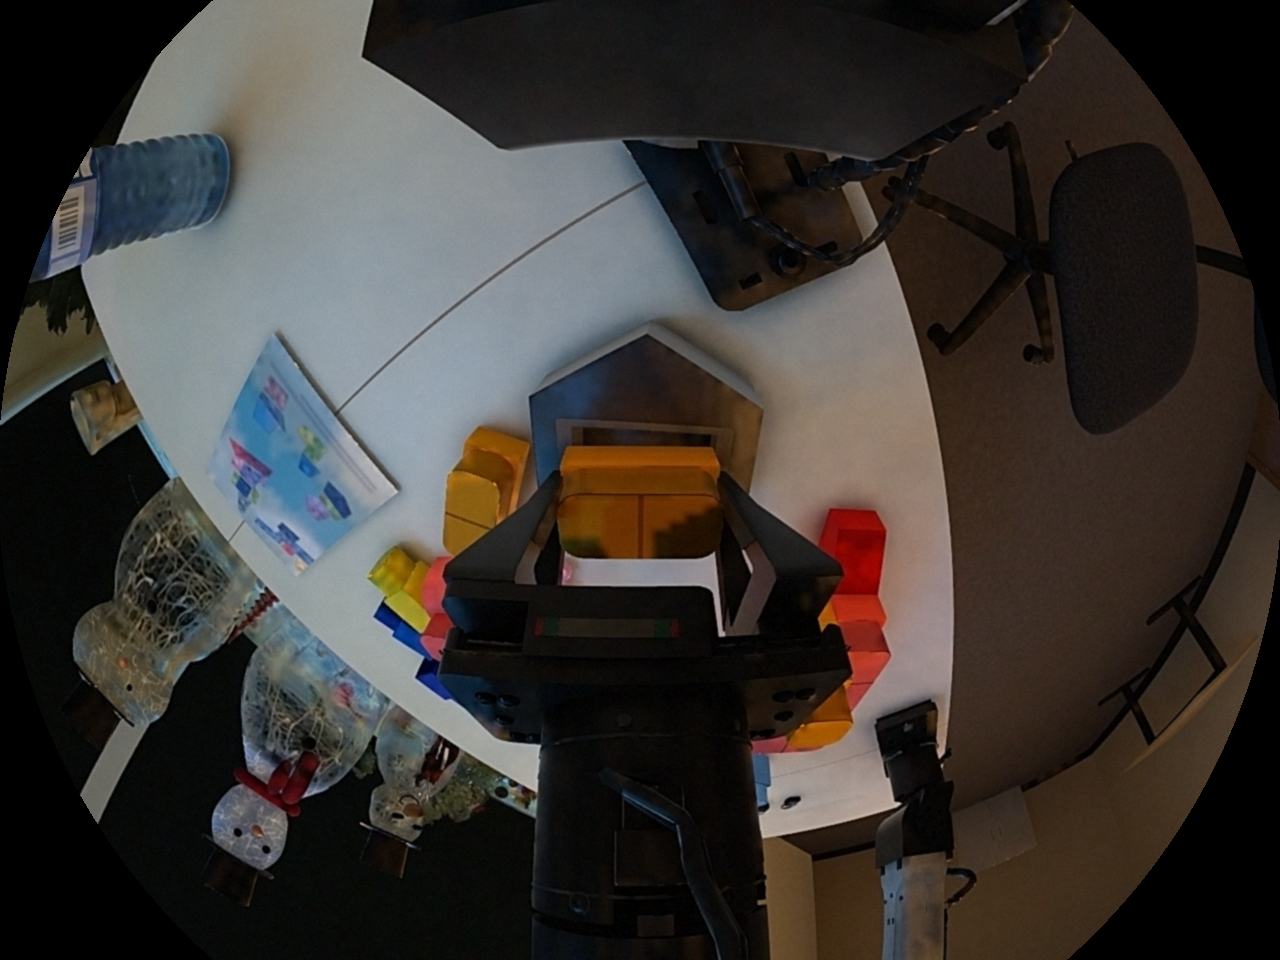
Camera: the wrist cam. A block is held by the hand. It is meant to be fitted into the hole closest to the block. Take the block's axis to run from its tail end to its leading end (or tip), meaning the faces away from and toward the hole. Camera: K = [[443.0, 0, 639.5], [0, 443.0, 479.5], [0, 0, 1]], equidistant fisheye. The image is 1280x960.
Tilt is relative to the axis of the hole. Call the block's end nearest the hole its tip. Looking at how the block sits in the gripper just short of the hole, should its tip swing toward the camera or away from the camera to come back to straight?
Its tip should swing 5° toward the camera.
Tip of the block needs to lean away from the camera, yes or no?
No
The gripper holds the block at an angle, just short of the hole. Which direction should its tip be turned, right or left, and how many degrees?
Right, 5 degrees
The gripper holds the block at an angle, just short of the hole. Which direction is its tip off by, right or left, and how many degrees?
Left, 5 degrees
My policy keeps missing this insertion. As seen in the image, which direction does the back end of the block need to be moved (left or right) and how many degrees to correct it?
Left, 5 degrees
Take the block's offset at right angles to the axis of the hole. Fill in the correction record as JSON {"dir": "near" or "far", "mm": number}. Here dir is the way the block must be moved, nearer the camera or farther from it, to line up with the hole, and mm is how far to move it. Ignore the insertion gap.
{"dir": "near", "mm": 4.0}
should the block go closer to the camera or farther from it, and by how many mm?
closer to the camera, 4.0 mm
